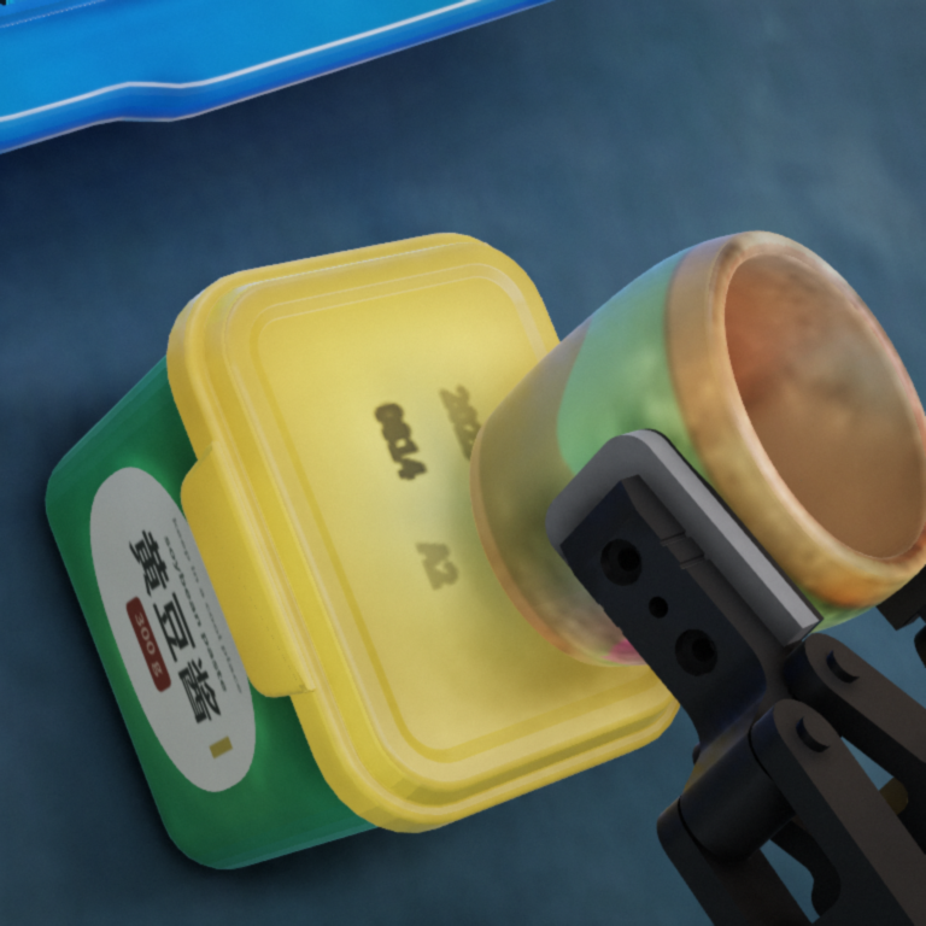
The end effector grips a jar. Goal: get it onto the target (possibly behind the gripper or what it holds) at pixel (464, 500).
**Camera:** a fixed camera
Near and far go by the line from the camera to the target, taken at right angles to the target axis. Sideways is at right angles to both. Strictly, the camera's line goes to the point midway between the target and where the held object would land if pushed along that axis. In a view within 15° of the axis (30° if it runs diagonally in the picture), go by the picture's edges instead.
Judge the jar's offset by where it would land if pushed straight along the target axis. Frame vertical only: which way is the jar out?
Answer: Toward the bottom
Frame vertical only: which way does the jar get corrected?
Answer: Toward the top
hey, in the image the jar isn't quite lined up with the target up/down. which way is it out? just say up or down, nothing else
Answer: down
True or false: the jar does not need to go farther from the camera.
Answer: True
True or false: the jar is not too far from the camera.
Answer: False
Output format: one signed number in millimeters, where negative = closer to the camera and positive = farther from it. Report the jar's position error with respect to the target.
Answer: 9.7
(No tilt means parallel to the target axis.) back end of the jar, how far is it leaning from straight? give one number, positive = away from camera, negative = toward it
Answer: +14°
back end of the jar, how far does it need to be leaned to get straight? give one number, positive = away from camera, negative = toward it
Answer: -14°
